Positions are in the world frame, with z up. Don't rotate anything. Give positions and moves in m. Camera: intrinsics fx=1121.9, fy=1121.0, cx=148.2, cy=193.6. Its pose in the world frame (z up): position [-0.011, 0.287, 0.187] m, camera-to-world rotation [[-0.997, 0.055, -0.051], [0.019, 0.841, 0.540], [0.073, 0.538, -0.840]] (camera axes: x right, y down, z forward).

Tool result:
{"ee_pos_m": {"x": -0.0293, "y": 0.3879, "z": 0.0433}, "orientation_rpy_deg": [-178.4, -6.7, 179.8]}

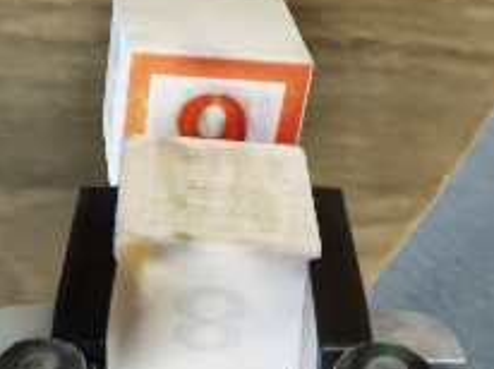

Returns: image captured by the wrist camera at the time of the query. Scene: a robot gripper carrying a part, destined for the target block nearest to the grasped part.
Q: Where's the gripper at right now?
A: {"x": -0.0293, "y": 0.3879, "z": 0.0433}

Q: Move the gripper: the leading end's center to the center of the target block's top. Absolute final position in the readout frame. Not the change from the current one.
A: {"x": -0.0303, "y": 0.3759, "z": 0.0400}
